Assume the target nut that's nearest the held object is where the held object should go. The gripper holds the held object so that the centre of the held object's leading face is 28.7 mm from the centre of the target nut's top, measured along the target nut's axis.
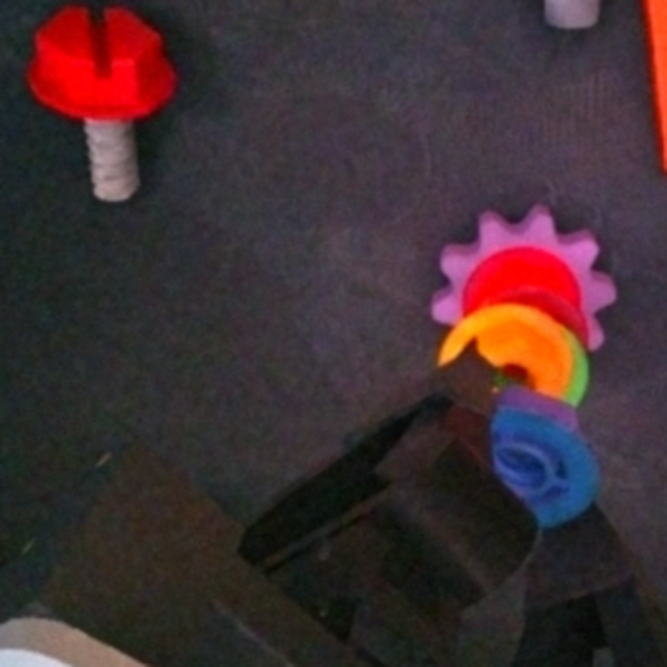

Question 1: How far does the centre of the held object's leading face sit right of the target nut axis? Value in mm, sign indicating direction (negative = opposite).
2.2

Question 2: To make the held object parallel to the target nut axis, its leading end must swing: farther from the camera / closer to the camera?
Farther

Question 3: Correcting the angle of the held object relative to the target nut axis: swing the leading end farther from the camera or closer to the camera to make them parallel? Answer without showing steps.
Farther

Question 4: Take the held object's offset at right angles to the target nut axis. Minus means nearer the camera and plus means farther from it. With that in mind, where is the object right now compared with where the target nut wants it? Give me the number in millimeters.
-4.5 mm

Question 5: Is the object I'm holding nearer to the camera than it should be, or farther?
It's nearer than it should be.

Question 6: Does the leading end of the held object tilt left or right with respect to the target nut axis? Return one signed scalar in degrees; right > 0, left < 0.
15

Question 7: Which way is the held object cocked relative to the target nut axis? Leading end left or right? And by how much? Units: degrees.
15° right

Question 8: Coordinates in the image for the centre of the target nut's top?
(509, 388)

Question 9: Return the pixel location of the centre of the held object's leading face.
(525, 431)

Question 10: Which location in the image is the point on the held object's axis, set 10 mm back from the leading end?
(517, 463)

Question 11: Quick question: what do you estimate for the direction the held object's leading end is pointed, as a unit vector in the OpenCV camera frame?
[0.18, -0.62, 0.76]

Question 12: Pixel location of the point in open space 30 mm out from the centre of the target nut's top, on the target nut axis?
(518, 454)

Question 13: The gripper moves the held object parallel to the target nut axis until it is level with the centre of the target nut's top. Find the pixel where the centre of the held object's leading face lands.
(516, 370)

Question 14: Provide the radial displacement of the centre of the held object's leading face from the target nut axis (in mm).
5.0
